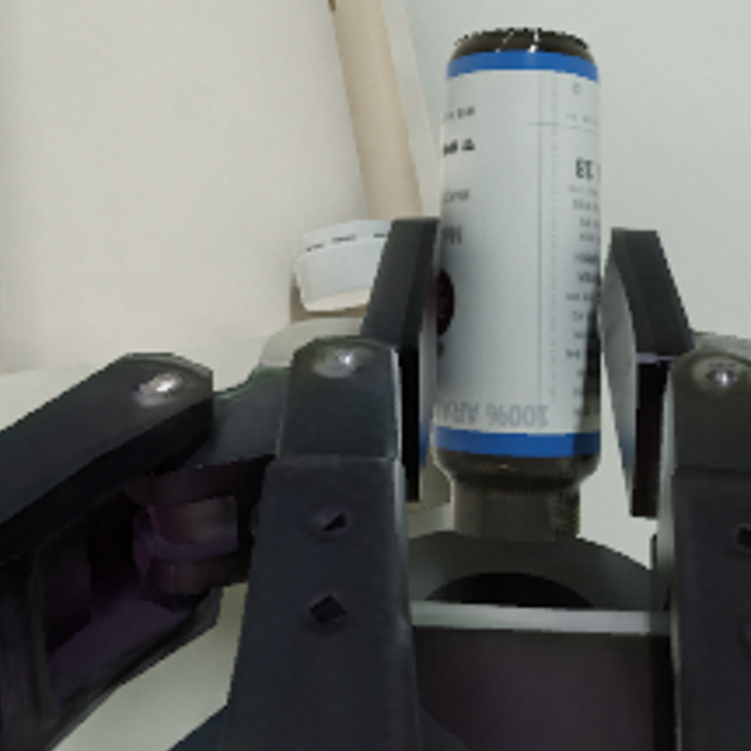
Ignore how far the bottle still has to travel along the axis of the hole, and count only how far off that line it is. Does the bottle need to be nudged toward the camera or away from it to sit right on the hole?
Toward it
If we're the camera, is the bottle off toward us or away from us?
away from us
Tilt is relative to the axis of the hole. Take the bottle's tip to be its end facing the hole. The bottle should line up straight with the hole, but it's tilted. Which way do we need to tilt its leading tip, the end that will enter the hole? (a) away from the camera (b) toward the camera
a
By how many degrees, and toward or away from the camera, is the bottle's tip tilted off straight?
18.7 degrees, toward the camera.
